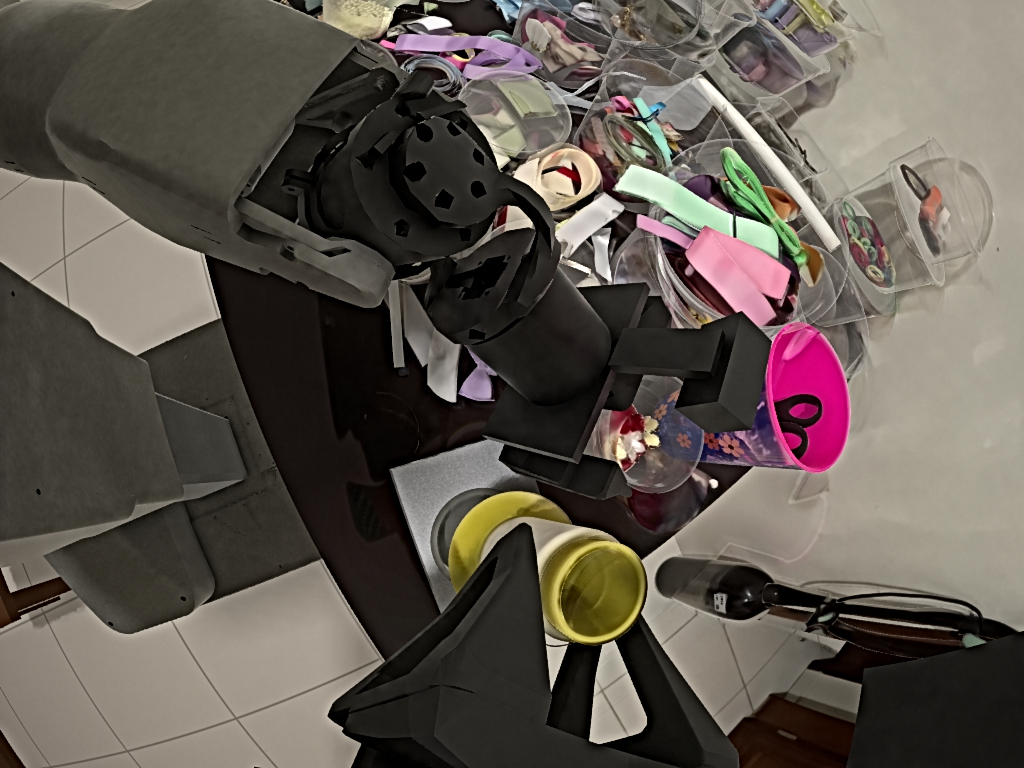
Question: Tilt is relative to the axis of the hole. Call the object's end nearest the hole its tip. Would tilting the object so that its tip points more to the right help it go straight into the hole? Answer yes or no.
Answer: yes

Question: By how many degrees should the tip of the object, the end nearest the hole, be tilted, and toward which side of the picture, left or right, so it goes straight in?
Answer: 2° to the right

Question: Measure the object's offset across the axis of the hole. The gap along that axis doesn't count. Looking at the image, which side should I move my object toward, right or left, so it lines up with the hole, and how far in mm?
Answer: Right, 10.6 mm

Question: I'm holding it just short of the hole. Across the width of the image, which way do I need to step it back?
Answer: To the right.

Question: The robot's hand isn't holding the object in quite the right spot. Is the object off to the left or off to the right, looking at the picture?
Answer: It's off to the left.

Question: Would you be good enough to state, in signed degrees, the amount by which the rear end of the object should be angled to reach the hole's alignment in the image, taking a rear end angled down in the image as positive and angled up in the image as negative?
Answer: +3°

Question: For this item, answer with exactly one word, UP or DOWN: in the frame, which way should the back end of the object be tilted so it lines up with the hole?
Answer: DOWN

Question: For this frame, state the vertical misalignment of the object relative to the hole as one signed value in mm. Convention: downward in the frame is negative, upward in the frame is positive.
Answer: +8.1 mm

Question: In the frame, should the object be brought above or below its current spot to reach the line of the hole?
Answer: Below

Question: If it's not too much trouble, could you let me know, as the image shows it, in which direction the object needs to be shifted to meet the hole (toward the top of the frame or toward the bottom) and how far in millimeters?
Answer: Toward the bottom of the frame, 8.1 mm
